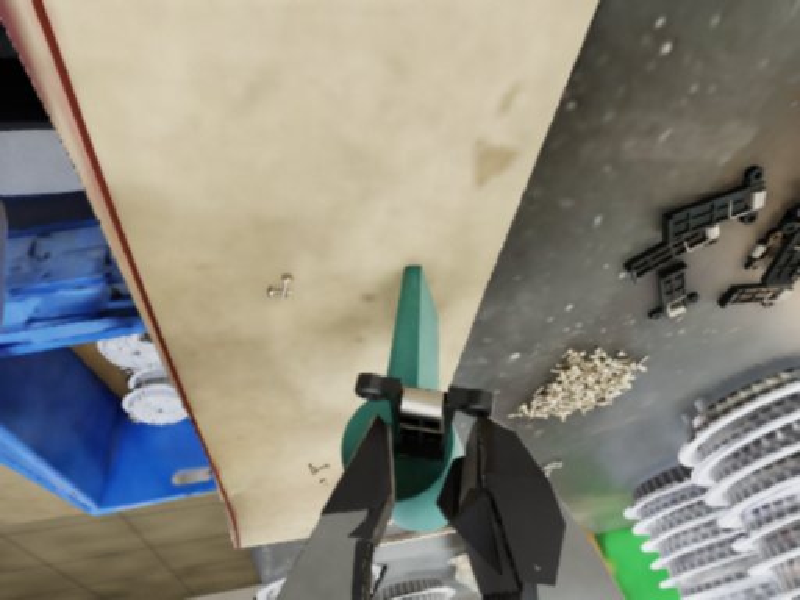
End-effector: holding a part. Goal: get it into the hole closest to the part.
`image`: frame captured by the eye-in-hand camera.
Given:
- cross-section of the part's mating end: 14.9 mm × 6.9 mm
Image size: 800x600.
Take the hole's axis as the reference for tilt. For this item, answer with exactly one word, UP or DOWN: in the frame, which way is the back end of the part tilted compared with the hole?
DOWN
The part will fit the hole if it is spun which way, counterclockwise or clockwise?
counterclockwise
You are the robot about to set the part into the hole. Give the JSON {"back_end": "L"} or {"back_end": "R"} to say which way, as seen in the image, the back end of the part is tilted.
{"back_end": "R"}
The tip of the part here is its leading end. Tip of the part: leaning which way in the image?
Left
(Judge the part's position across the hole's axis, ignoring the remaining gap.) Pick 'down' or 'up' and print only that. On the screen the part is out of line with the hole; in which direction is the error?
down
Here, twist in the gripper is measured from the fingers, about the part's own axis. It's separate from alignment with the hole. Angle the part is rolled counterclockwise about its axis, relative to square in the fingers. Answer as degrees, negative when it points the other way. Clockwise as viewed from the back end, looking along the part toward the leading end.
-8
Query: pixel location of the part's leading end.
[420, 447]
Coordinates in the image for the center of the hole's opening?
[395, 440]
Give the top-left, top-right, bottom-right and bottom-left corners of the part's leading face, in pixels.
[398, 432], [445, 440], [443, 463], [394, 454]
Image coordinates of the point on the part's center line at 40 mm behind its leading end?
[422, 410]
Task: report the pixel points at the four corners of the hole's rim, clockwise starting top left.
[369, 423], [426, 422], [424, 458], [364, 458]
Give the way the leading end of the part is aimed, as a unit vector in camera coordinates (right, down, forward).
[0.03, 0.50, 0.87]
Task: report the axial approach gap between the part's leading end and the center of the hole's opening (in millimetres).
8.2 mm
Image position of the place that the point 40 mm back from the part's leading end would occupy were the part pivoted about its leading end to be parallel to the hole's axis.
[383, 387]
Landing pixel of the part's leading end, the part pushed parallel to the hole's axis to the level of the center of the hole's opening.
[426, 456]
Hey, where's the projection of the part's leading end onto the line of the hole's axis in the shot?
[389, 430]
